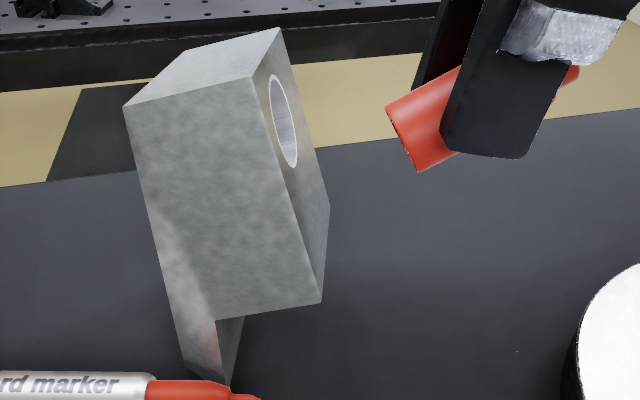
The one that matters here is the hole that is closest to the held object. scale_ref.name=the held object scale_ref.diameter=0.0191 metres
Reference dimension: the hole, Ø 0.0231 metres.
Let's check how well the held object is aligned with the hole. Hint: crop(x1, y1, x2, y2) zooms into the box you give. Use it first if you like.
crop(180, 30, 510, 360)
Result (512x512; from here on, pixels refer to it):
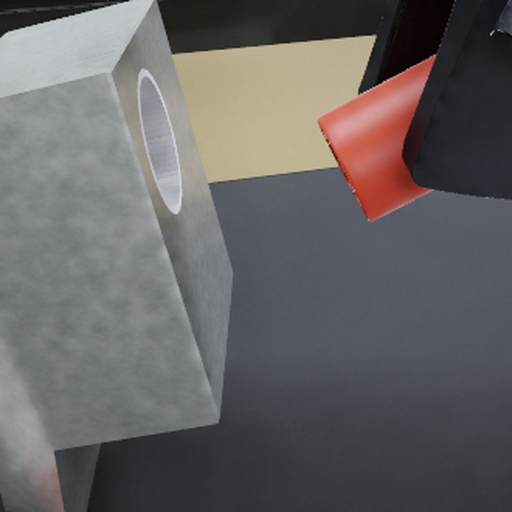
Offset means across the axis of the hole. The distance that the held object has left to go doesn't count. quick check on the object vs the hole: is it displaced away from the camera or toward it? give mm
toward the camera, 7.1 mm
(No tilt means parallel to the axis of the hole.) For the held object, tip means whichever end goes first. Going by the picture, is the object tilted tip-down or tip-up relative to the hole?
tip-down
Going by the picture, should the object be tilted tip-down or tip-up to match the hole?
tip-up
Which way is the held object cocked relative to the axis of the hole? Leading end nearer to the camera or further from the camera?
nearer
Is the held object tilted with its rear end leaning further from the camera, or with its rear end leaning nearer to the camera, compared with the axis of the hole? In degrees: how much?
further, 3°
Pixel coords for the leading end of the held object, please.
(342, 170)
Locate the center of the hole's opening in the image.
(161, 142)
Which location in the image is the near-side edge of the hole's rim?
(146, 142)
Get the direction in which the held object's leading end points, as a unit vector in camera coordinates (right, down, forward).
[-0.88, 0.46, 0.15]
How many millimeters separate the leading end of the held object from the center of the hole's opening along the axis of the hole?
29.9 mm
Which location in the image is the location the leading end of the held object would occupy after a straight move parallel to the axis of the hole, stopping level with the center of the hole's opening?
(166, 207)
